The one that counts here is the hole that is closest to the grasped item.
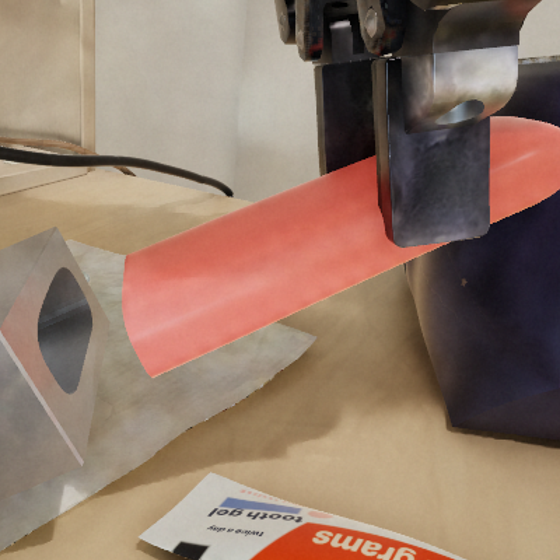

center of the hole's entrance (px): [67, 322]
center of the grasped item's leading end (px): [137, 308]
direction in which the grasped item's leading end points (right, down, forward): [-0.92, 0.40, 0.01]
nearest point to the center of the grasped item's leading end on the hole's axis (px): [136, 293]
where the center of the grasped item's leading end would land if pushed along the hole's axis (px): [66, 339]

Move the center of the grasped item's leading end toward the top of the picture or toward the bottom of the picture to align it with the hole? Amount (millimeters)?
3.7 mm up

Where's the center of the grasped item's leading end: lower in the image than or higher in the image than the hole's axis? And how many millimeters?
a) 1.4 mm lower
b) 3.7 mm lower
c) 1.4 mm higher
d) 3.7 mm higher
b

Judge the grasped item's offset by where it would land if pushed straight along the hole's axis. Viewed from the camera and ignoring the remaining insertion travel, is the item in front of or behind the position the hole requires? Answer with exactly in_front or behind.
in_front

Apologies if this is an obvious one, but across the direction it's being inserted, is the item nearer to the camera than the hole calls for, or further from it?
nearer
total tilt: 0.3°
